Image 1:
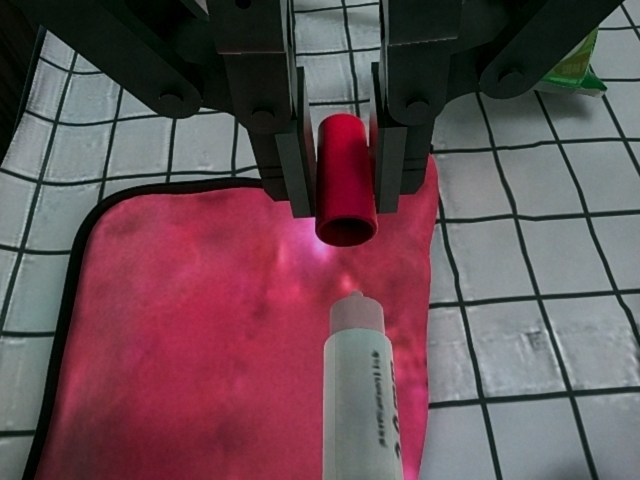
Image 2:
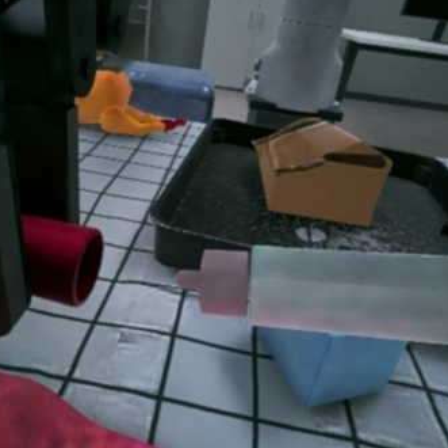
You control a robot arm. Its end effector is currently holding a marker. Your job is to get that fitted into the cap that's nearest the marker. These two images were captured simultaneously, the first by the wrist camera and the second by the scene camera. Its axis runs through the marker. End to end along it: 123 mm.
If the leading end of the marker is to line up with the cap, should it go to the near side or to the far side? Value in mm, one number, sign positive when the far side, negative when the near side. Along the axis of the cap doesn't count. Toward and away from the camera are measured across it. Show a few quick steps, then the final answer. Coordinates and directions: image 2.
Image 2: leading end at [175, 278], cap at [90, 267]
Image 1: leading end at [355, 291], cap at [346, 232]
Let g be the gap along the axis, d the offset away from image 2's camera, and s the offset downward in image 2
s ≈ -1.7 mm
In image 2 it looks 17.0 mm out along the axis: 0.95 g + 0.3 d = 17.0
In image 1 it looks 1.5 mm across the axis (right is positive): 0.74 d - 0.67 s = 1.5
Solving: g = 17.7 mm, d = 0.5 mm
=> -0.5
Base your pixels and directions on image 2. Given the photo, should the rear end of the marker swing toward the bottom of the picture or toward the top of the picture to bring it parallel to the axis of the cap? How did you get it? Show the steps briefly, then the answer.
Leading end at [175, 278]
30 mm back along its center line: [331, 290]
If it were straight, that would be at [324, 312]
The difference has a component of 22.2 px toward the top of the picture
At about 5.35 px/mm, that's 22.2 / 5.35 = 4.1 mm
Its rear end leans asin(4.1 / 30) = 8° that way, so its leading end points toward the bottom of the picture
=> Down
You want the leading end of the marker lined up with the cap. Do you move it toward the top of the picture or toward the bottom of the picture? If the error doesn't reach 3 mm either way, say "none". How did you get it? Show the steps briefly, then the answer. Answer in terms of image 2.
Leading end at [175, 278], cap at [90, 267]
Gap along the axis ≈ 17.7 mm
Pushed straight in, it lands at [93, 259]
Its miss has a component of 8.4 px toward the top of the picture
Scale that way ≈ 4.94 px/mm
Offset = 8.4 / 4.94 = 1.7 mm
=> none
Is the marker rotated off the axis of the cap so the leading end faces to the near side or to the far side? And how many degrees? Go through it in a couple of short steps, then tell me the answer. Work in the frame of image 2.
If it were straight, the marker would be seen about 85° from end-on
It's seen about 77° from end-on
Its rear end leans 85 - 77 = 8° to the near side, so its leading end points to the far side
=> 8 deg to the far side
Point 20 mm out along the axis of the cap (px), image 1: [349, 302]
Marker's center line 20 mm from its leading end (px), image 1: [358, 364]
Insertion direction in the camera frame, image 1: [-0.02, -0.85, 0.52]
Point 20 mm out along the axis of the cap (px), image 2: [184, 289]
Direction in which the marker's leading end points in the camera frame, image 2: [-0.98, -0.03, 0.22]
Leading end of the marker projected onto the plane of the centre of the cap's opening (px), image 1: [352, 230]
